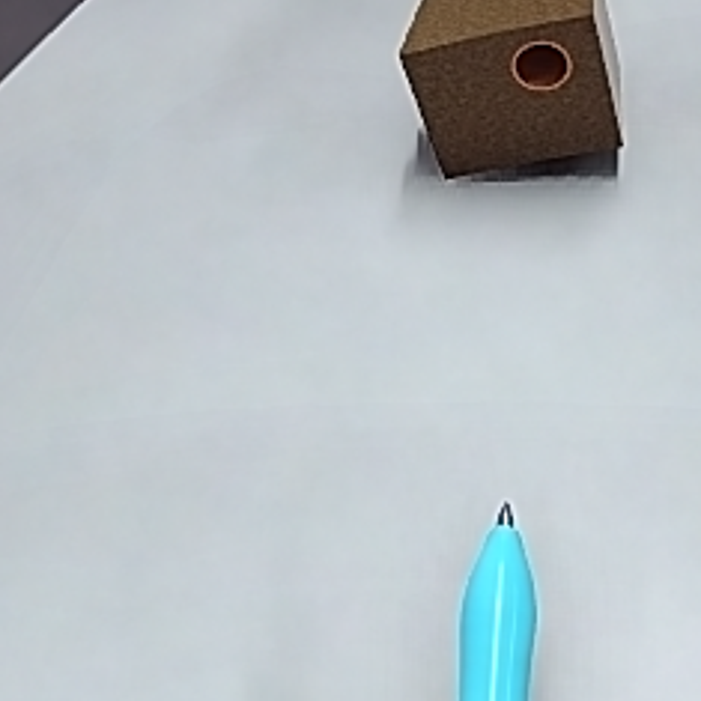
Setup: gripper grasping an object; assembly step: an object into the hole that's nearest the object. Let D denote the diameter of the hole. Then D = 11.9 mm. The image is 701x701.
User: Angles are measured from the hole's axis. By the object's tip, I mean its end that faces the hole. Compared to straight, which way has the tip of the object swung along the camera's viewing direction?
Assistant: Toward the camera
